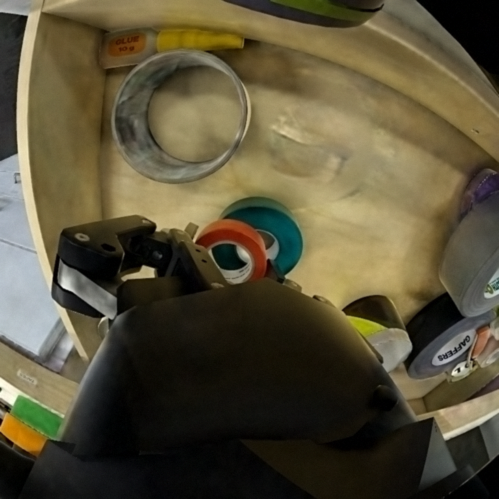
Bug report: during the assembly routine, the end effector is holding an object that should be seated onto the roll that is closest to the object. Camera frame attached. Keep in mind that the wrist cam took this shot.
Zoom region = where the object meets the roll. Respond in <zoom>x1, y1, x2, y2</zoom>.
<zoom>120, 160, 350, 390</zoom>
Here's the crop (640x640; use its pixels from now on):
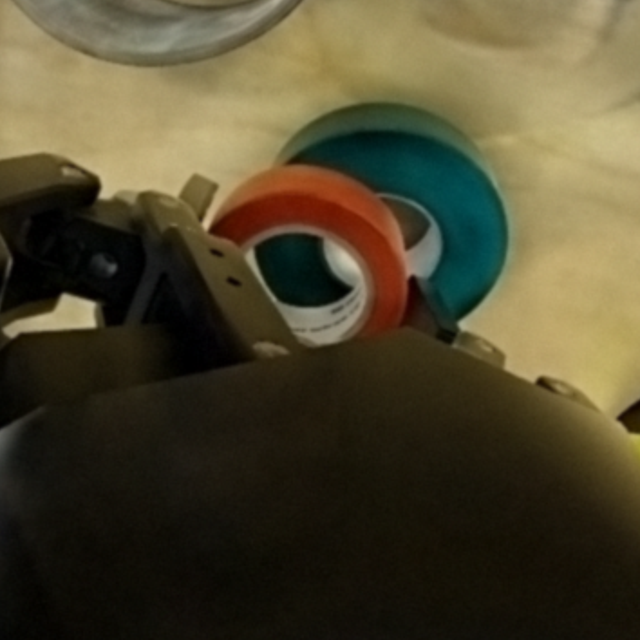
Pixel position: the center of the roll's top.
(380, 248)
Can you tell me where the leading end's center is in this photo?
(305, 256)
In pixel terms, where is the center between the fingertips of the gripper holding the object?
(303, 260)
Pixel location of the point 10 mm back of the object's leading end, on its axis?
(302, 274)
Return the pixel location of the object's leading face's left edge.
(207, 247)
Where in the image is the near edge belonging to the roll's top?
(396, 128)
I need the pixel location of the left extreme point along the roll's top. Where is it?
(251, 235)
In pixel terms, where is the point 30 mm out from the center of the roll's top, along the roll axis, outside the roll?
(379, 315)
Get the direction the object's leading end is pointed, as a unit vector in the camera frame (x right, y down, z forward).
[0.01, -0.46, 0.89]
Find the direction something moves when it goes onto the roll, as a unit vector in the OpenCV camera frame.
[0.04, -0.55, 0.84]
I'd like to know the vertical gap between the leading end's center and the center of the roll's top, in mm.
10.8 mm
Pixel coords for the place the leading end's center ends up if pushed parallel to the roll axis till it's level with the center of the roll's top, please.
(309, 234)
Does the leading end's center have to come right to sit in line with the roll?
yes
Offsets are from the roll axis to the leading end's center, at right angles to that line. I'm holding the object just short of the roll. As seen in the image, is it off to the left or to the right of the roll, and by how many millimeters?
To the left, 20.3 mm
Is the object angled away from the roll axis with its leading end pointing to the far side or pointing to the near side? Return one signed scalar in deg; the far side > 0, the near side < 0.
6
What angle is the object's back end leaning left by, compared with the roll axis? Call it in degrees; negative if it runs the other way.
-1
